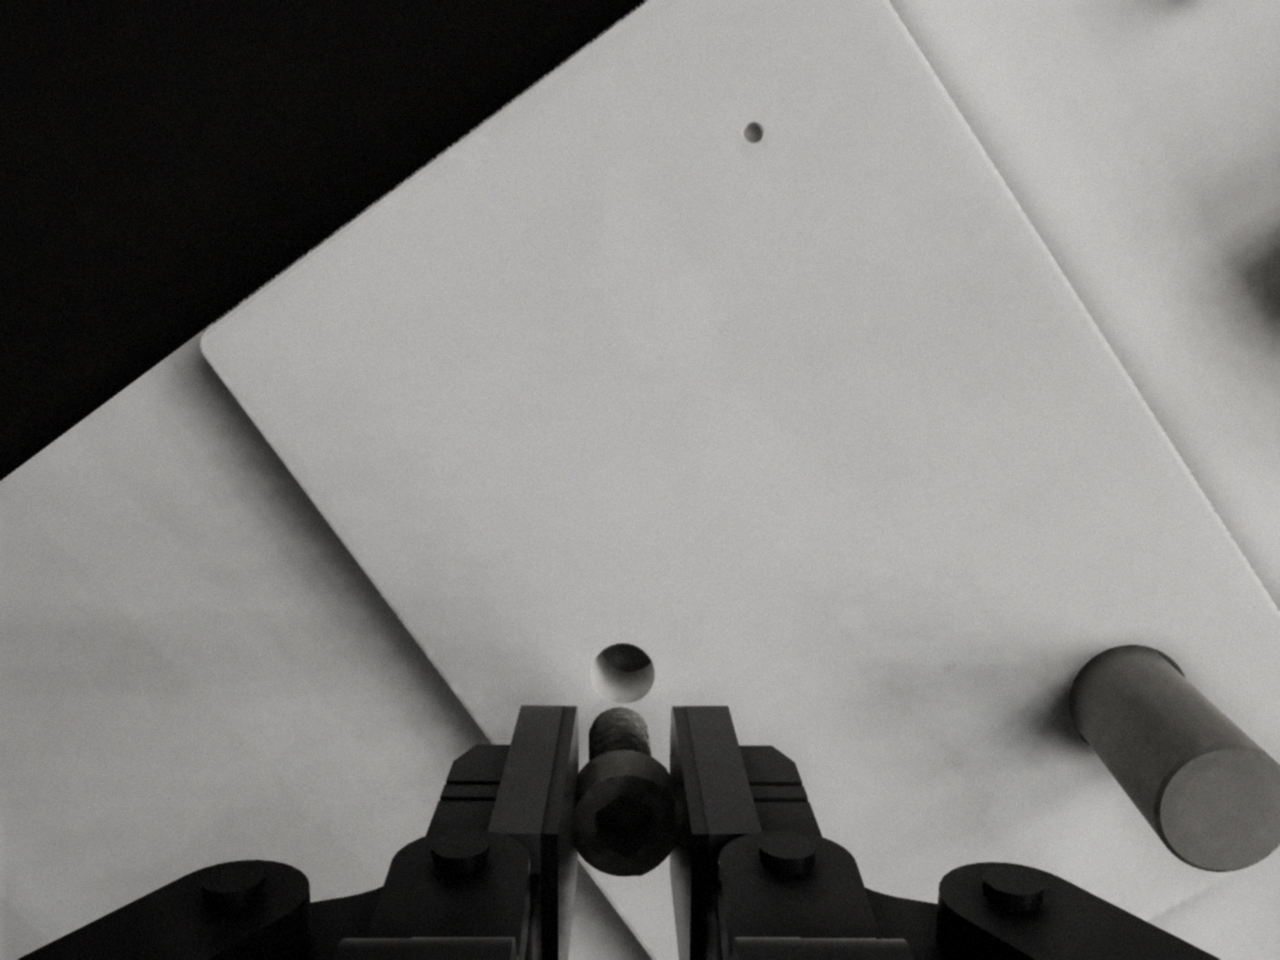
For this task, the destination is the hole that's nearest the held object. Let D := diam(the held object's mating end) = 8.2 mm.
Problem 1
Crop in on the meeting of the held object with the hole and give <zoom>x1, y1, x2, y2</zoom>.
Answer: <zoom>510, 560, 780, 830</zoom>
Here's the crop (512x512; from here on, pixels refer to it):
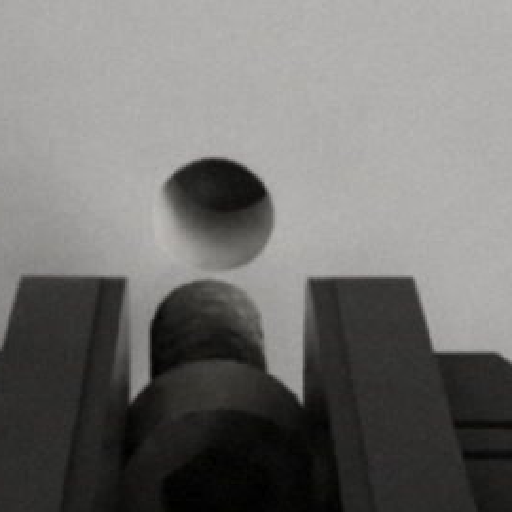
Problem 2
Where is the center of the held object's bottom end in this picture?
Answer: (206, 332)
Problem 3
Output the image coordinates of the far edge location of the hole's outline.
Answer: (202, 270)
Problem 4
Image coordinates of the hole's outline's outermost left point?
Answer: (156, 204)
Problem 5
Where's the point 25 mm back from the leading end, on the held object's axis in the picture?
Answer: (217, 482)
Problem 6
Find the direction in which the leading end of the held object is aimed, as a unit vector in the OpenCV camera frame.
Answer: [-0.04, -0.18, 0.98]
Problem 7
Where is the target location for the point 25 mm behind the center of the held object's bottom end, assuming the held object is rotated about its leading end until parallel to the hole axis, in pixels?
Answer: (177, 484)
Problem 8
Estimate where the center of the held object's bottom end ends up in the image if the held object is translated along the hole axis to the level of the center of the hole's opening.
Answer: (217, 272)
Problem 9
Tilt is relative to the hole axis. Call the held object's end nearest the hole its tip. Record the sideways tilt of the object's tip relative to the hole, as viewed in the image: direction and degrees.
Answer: Left, 5.5°
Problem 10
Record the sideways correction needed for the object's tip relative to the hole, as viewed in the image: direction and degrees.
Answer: Right, 5.5°
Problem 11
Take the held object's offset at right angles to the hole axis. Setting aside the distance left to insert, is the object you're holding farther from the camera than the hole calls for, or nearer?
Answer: Farther
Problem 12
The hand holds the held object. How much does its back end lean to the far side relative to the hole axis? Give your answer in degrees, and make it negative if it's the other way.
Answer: -1.4
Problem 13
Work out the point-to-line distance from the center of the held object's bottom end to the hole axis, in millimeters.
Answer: 4.6 mm
